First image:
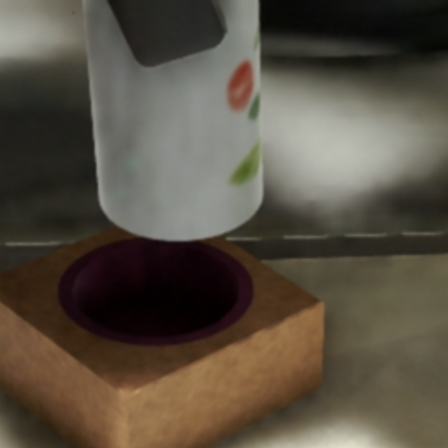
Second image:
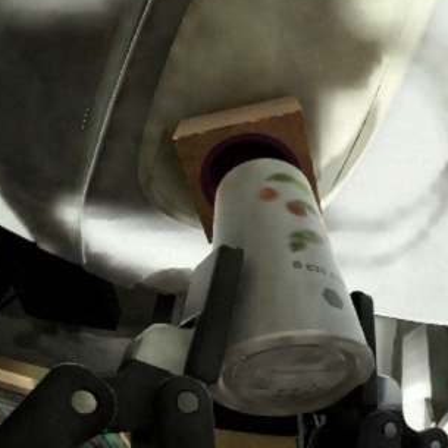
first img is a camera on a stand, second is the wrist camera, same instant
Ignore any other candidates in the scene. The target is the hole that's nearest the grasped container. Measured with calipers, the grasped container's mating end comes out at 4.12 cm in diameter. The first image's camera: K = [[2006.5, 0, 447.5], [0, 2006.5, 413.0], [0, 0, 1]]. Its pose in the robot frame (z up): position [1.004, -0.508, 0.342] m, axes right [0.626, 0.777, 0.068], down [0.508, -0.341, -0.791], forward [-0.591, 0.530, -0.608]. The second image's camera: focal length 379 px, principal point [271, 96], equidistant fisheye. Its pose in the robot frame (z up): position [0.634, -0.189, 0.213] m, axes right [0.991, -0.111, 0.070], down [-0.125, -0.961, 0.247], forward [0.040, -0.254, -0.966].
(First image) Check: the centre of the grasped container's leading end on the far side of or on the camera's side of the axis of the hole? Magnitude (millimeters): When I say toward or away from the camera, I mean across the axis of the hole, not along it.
2.4 mm to the camera's side
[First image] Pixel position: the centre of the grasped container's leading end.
[181, 195]
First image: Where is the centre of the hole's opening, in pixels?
[156, 289]
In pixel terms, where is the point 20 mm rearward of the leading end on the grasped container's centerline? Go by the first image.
[177, 127]
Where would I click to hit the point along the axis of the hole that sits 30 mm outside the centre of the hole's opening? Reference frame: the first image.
[154, 191]
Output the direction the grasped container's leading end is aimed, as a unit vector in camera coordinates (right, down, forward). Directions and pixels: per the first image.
[-0.04, 0.77, 0.64]
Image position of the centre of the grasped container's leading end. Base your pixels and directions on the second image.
[264, 201]
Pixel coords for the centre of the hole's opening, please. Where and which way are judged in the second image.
[250, 180]
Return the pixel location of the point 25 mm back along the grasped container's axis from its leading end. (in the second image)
[269, 236]
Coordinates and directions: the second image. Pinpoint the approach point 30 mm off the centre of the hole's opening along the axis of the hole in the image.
[252, 211]
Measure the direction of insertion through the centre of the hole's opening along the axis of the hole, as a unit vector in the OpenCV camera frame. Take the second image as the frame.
[-0.07, -0.25, 0.97]
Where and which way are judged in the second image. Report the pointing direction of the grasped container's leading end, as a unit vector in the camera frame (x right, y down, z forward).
[-0.09, -0.29, 0.95]
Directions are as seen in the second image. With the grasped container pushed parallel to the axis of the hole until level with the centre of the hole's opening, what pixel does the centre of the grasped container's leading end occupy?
[260, 170]
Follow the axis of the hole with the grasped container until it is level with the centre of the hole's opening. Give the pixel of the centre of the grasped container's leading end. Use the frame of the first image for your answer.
[182, 293]
